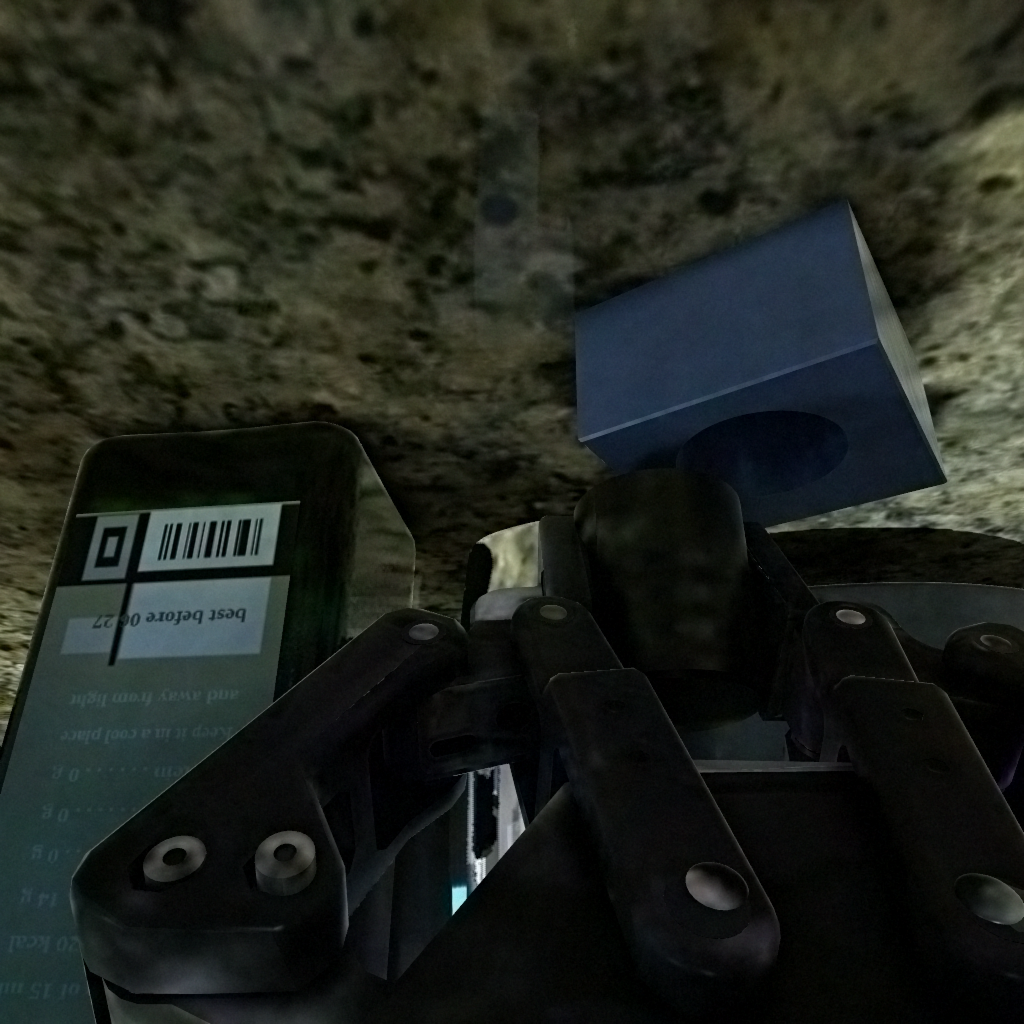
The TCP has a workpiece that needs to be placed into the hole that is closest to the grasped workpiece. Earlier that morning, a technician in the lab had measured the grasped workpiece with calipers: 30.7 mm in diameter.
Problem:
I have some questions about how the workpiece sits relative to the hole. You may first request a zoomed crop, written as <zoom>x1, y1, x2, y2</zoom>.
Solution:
<zoom>370, 240, 940, 810</zoom>
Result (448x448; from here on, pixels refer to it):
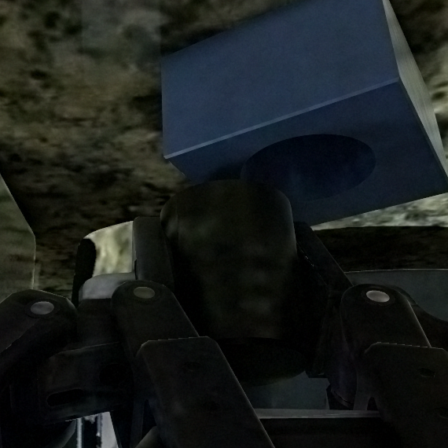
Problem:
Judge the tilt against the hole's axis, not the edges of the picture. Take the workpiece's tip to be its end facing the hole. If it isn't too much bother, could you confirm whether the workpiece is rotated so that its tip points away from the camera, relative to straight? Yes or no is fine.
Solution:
Yes
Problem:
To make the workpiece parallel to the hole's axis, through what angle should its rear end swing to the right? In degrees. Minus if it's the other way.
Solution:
-1
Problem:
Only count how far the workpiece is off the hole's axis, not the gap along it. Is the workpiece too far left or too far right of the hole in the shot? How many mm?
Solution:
Left, 20.1 mm
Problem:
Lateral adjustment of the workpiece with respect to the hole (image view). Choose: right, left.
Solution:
Right
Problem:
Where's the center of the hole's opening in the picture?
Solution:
(306, 170)
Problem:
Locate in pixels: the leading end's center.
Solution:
(224, 215)
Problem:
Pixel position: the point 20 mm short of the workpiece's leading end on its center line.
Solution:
(231, 292)
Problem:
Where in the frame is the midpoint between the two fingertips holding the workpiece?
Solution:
(217, 253)
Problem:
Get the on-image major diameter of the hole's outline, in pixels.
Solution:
137
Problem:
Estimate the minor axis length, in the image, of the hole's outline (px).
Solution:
66
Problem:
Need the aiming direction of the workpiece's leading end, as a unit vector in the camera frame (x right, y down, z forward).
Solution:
[0.01, -0.86, 0.51]
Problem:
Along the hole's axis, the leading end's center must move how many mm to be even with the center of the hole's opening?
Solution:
10.0 mm
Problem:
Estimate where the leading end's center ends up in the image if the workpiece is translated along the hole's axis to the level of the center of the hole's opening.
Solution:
(222, 178)
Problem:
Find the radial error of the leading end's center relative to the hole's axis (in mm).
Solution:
20.1
